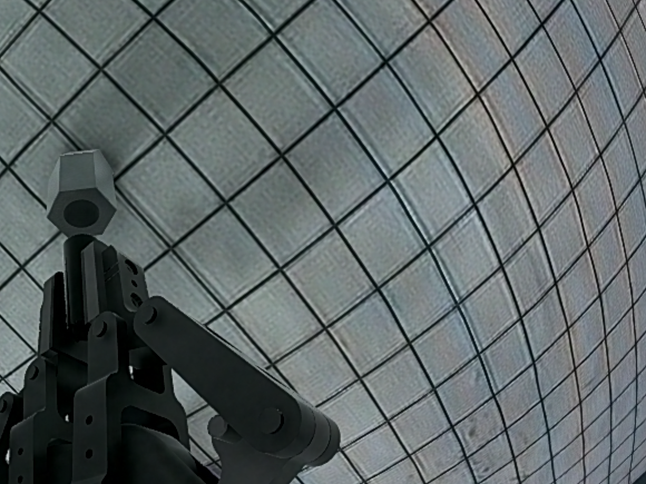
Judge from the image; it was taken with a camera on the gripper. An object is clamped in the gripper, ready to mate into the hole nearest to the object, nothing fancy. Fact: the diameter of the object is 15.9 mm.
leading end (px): [81, 247]
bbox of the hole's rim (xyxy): [63, 199, 99, 227]
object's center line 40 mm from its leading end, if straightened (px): [84, 326]

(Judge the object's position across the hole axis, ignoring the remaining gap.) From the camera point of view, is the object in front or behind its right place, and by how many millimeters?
In front, 2.3 mm

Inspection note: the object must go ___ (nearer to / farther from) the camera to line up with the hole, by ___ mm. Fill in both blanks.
Farther from, 2.3 mm
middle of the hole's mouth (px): [81, 214]

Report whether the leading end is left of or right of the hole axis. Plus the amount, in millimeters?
left, 0.5 mm
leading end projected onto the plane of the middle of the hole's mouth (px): [80, 210]
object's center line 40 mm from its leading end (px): [86, 327]
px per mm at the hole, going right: 2.2
